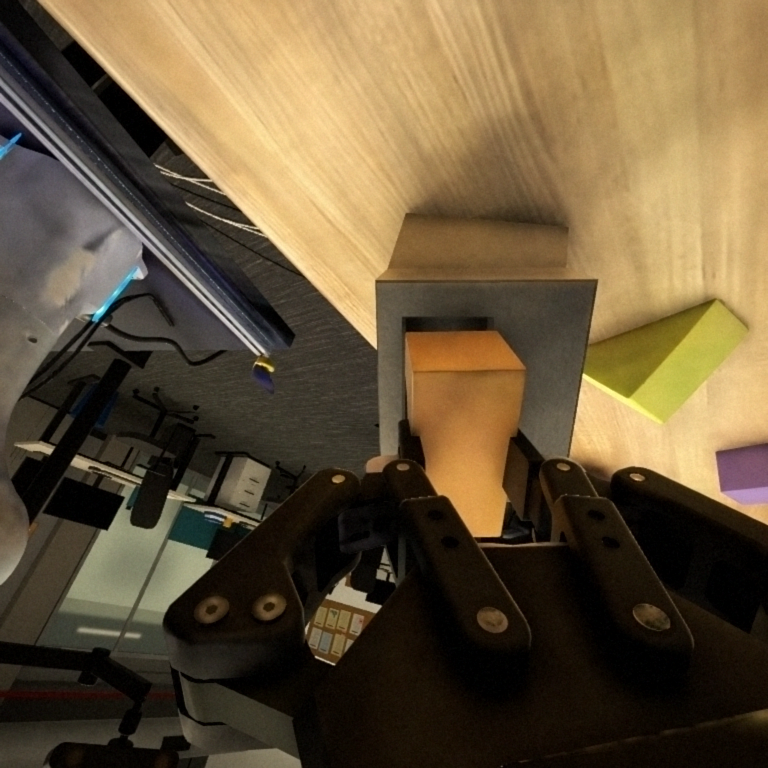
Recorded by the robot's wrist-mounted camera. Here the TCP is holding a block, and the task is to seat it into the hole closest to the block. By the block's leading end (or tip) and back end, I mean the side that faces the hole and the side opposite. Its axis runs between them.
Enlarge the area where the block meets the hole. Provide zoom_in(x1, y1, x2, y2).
zoom_in(280, 250, 570, 540)
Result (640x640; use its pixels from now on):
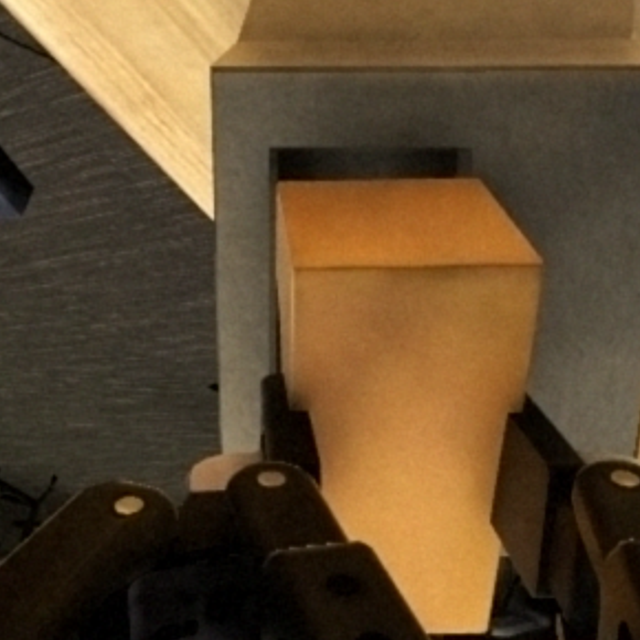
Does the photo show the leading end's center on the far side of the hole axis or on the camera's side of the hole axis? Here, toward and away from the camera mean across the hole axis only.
far side
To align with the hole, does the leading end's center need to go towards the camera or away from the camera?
towards
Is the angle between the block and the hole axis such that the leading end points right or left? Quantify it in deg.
7° left
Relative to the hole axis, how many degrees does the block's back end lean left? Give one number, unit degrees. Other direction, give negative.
-7
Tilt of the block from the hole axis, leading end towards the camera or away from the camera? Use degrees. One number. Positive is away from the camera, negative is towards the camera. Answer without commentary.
-6
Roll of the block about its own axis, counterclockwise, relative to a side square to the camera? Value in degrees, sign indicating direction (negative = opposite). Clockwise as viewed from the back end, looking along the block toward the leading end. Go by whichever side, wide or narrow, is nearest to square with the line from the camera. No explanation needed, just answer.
-17
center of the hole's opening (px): (362, 330)
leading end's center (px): (365, 353)
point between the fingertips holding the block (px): (384, 421)
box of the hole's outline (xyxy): [267, 145, 473, 493]
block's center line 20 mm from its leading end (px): (381, 409)
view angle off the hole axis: 23°
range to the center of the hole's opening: 19.4 cm
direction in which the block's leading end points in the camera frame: [-0.02, -0.45, 0.89]
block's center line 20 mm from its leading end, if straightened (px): (367, 399)
